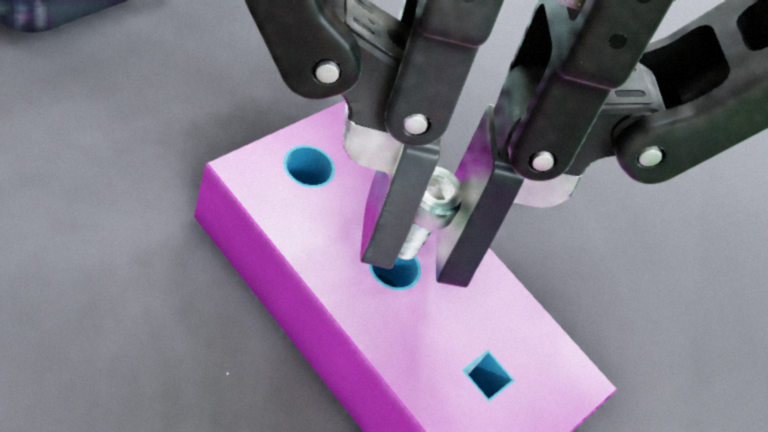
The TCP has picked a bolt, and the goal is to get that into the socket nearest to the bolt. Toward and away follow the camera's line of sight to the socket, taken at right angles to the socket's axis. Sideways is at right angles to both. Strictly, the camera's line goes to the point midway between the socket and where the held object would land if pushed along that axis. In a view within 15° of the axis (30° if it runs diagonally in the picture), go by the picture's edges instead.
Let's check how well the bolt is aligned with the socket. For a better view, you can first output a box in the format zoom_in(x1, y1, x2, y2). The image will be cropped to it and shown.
zoom_in(320, 150, 510, 340)
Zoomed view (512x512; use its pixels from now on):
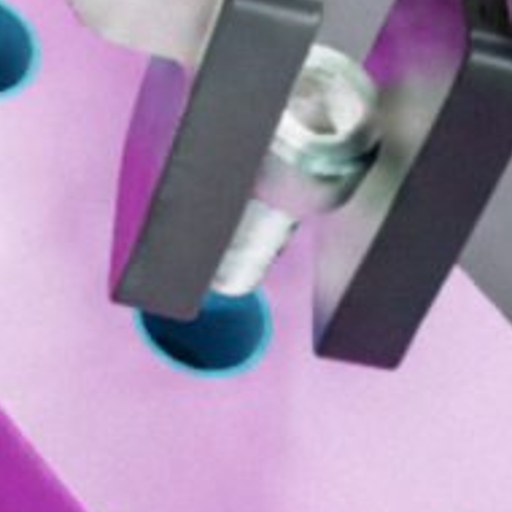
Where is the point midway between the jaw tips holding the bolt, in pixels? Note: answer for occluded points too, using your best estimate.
(246, 257)
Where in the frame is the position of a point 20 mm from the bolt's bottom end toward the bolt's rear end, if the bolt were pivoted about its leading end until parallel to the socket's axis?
(302, 126)
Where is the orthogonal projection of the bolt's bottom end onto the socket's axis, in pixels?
(221, 281)
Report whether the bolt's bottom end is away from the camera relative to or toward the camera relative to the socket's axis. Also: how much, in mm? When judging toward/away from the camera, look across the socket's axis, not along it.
Away, 2.6 mm
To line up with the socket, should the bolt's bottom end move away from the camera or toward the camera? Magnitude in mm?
Toward, 2.6 mm
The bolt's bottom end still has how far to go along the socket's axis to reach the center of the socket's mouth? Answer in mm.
5.5 mm
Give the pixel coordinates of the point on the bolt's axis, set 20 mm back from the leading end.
(305, 125)
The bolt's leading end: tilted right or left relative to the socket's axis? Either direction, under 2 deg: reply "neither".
neither
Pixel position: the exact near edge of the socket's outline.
(174, 359)
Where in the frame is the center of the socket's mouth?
(202, 313)
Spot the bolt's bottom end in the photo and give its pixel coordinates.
(225, 255)
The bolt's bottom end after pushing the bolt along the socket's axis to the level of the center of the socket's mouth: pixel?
(206, 288)
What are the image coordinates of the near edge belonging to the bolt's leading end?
(206, 286)
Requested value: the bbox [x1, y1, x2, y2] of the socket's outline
[138, 256, 264, 370]
